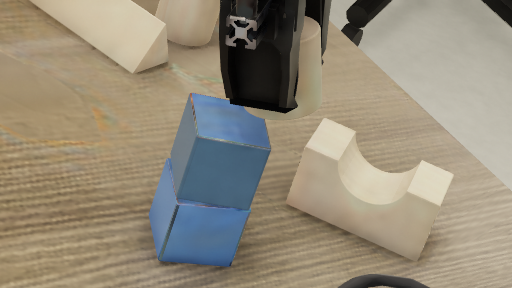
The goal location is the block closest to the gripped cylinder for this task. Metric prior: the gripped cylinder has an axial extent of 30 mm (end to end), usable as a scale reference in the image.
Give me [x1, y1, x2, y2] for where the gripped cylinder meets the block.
[160, 0, 420, 260]
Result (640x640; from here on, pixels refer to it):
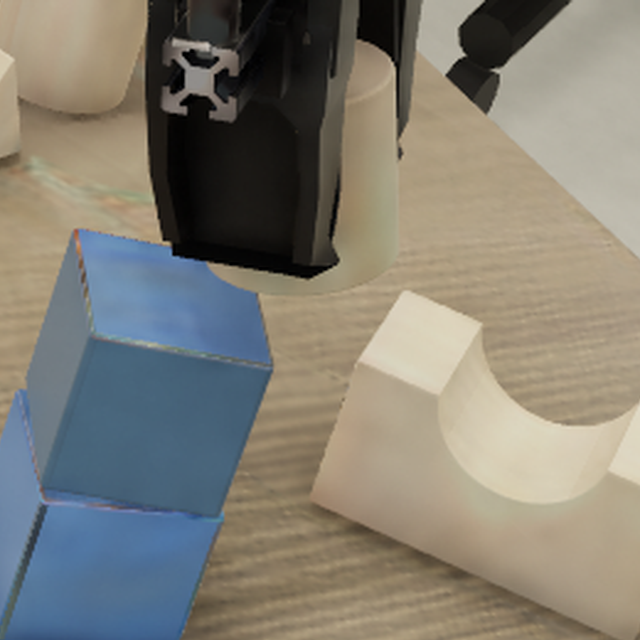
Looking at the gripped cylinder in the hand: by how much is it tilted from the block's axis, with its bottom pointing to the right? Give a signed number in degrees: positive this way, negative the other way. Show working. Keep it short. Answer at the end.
Bottom at [301, 252]
10 mm back along its center line: [299, 192]
If it were straight, that would be at [321, 197]
The difference has a component of 23.0 px to the left
At about 6.74 px/mm, that's 23.0 / 6.74 = 3.4 mm
Its top leans asin(3.4 / 10) = 20° that way, so its bottom points to the right
Final answer: 20
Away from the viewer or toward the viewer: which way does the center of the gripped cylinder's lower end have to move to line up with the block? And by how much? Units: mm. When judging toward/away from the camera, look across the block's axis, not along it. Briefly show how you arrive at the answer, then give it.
Bottom at [301, 252], block at [173, 295]
Gap along the axis ≈ 15.4 mm
Pushed straight on, it lands at [271, 334]
Its miss has a component of 4.3 px toward the viewer
Scale that way ≈ 3.39 px/mm
Offset = 4.3 / 3.39 = 1.3 mm
Final answer: away, 1.3 mm
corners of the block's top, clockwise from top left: [72, 224], [253, 258], [277, 368], [88, 334]
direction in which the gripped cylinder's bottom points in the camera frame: [0.05, 0.88, 0.48]
